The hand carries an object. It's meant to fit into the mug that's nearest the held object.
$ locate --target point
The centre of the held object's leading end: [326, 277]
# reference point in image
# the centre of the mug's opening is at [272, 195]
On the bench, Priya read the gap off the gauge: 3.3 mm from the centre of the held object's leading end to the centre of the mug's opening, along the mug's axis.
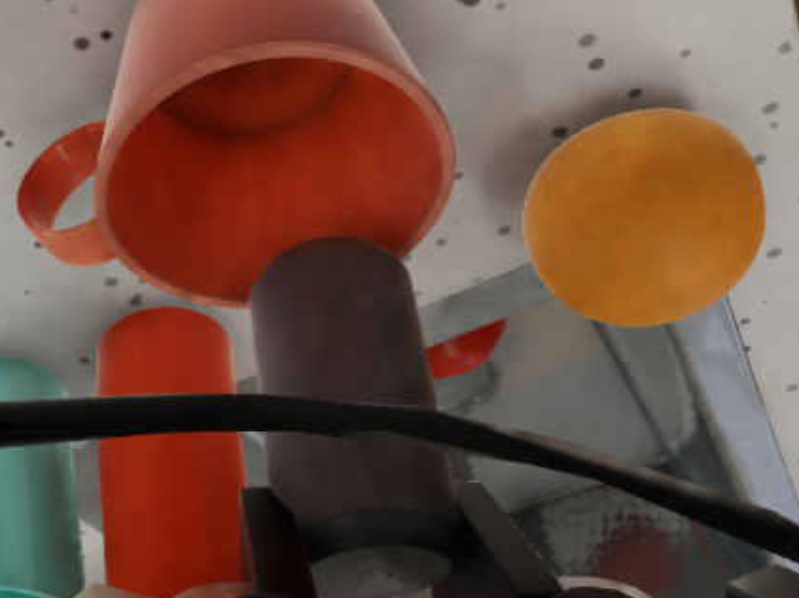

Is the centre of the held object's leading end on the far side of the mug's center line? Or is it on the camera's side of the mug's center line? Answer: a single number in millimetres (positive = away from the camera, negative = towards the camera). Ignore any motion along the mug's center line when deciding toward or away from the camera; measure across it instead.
18.5

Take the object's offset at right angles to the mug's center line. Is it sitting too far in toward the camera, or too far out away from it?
Too far out away from it

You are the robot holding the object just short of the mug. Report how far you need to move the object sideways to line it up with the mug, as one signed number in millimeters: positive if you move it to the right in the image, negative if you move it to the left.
-6.5 mm

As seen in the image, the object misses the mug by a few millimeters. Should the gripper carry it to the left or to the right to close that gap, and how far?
To the left, 6.5 mm

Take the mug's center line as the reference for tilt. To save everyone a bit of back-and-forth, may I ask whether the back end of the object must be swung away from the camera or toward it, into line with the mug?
Toward

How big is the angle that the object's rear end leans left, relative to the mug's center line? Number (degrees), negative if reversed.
1
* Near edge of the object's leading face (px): [320, 233]
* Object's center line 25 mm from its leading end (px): [346, 402]
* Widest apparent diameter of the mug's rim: 337 px
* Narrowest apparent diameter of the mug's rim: 241 px
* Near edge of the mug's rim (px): [246, 60]
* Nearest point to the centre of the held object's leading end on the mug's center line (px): [274, 209]
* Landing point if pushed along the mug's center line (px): [323, 263]
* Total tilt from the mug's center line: 6 degrees
